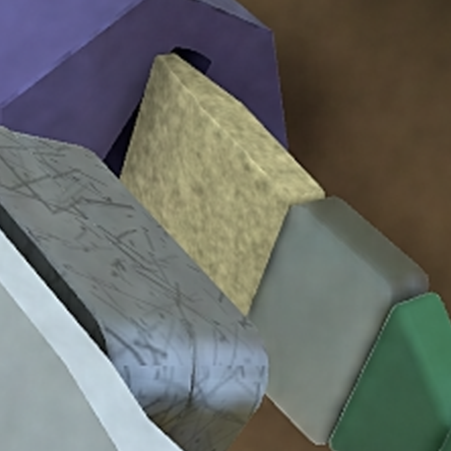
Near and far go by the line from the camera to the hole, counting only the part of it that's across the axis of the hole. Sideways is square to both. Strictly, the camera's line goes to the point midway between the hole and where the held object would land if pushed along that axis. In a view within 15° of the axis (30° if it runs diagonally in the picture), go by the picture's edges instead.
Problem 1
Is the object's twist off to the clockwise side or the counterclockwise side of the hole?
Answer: counterclockwise

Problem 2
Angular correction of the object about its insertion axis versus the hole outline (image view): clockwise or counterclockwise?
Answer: clockwise

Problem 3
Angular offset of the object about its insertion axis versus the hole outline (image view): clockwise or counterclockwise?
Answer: counterclockwise
